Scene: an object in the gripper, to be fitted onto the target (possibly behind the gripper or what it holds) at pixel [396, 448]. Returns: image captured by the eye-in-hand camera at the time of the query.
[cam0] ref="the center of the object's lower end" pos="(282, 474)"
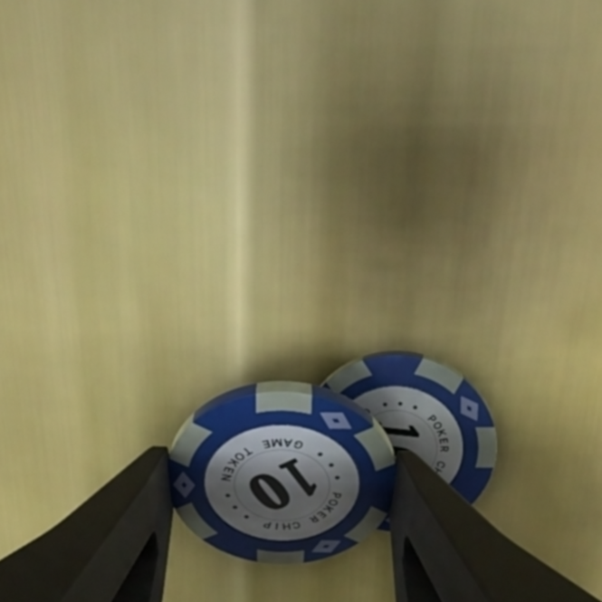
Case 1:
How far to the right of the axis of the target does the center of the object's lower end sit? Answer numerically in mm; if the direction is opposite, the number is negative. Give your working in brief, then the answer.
Leading end at (282, 474), target at (396, 448)
Gap along the axis ≈ 22.5 mm
Pushed straight on, it lands at (304, 426)
Its miss has a component of 94.1 px left
Scale that way ≈ 4.81 px/mm
Offset = 94.1 / 4.81 = 19.6 mm
Answer: -19.6
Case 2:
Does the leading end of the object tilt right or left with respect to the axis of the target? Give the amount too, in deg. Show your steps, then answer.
Leading end at (282, 474)
10 mm back along its center line: (281, 514)
If it were straight, that would be at (269, 501)
The difference has a component of 13.9 px right
At about 6.05 px/mm, that's 13.9 / 6.05 = 2.3 mm
Its tail end leans asin(2.3 / 10) = 13° that way, so its leading end points left
Answer: 13° left
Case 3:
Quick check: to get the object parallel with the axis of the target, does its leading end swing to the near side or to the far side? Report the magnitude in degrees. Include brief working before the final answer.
Leading end at (282, 474)
10 mm back along its center line: (281, 514)
If it were straight, that would be at (269, 501)
The difference has a component of 10.9 px to the far side
At about 5.24 px/mm, that's 10.9 / 5.24 = 2.1 mm
Its tail end leans asin(2.1 / 10) = 12° that way, so its leading end points to the near side
Answer: 12° to the far side
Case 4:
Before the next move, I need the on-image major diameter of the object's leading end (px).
226
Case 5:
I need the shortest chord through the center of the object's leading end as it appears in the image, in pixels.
171
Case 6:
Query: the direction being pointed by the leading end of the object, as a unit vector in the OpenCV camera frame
[0.00, -0.56, 0.83]
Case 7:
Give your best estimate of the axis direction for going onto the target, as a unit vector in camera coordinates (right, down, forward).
[0.18, -0.33, 0.93]
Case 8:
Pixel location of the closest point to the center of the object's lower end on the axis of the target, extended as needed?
(390, 500)
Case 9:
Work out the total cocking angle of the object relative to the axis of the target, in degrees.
18
